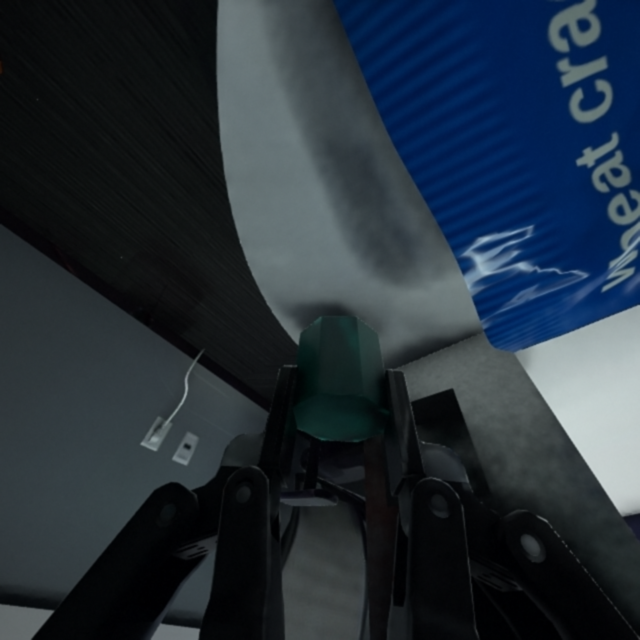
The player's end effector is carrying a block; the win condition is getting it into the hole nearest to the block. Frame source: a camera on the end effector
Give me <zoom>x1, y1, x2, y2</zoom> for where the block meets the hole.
<zoom>270, 260, 610, 600</zoom>
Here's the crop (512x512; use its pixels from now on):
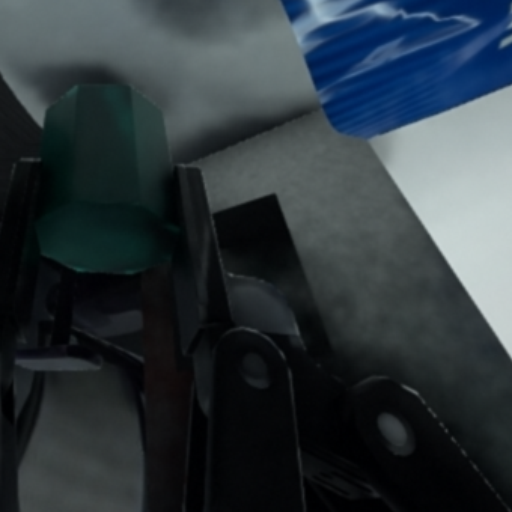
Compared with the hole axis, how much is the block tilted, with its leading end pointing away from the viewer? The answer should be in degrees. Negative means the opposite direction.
-0.2
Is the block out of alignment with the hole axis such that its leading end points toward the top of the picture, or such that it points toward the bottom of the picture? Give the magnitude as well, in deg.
7.5° up
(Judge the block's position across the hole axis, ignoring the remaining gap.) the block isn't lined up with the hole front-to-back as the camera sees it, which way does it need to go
forward, toward the camera
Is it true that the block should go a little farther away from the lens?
No
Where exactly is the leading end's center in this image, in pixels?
[145, 202]
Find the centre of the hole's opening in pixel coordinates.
[228, 277]
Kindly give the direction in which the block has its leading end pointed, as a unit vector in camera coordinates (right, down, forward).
[0.74, 0.52, 0.43]
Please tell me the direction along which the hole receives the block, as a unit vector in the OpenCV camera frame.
[0.66, 0.62, 0.42]
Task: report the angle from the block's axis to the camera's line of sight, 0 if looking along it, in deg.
47.2
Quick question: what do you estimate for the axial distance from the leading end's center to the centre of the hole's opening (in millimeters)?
24
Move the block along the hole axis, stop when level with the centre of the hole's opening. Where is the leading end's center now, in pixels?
[187, 238]
